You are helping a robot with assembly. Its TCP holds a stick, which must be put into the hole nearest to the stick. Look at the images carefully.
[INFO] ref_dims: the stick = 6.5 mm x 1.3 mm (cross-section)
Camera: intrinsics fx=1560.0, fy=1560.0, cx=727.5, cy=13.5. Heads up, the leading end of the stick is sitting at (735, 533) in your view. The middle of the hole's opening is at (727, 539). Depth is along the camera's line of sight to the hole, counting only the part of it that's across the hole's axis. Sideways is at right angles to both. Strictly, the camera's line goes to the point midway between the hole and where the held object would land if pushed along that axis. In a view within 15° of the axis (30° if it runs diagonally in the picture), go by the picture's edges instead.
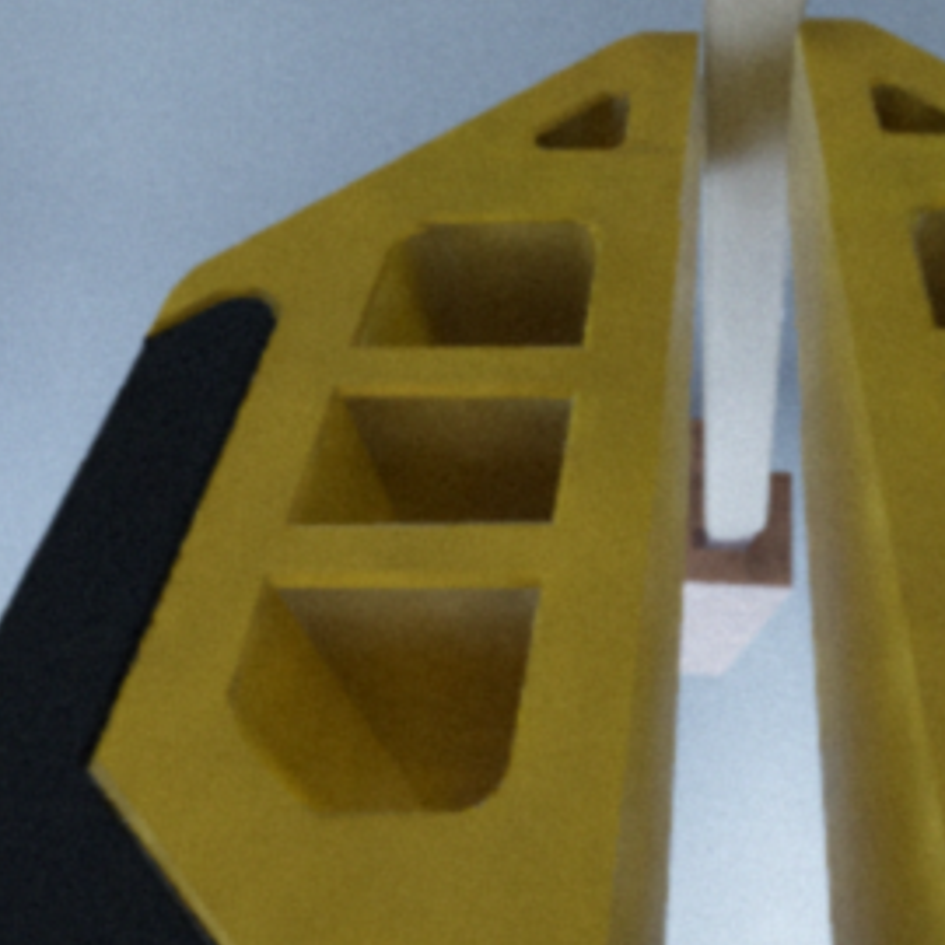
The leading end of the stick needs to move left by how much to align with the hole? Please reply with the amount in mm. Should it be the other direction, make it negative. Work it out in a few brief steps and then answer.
Leading end at (735, 533), hole at (727, 539)
Gap along the axis ≈ 4.2 mm
Pushed straight in, it lands at (729, 543)
Its miss has a component of 3.7 px right
Scale that way ≈ 9.2 px/mm
Offset = 3.7 / 9.2 = 0.4 mm
So: 0.4
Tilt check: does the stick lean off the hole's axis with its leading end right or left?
right
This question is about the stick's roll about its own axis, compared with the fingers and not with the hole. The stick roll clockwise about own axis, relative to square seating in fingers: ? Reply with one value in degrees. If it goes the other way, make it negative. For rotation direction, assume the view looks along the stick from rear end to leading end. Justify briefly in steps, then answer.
Across its leading end, its midline runs from (709, 537) to (761, 529)
Square in the fingers, that would run from (709, 533) to (761, 533)
So it's rolled about 9° counterclockwise
So: -9
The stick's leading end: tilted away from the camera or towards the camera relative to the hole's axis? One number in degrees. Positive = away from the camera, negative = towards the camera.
-1
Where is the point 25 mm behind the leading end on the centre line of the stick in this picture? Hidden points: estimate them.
(739, 437)
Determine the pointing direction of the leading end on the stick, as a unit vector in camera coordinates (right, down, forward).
[-0.01, 0.63, 0.78]
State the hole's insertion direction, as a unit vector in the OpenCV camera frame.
[-0.15, 0.53, 0.84]
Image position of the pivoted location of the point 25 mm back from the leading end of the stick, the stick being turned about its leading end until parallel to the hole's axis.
(775, 467)
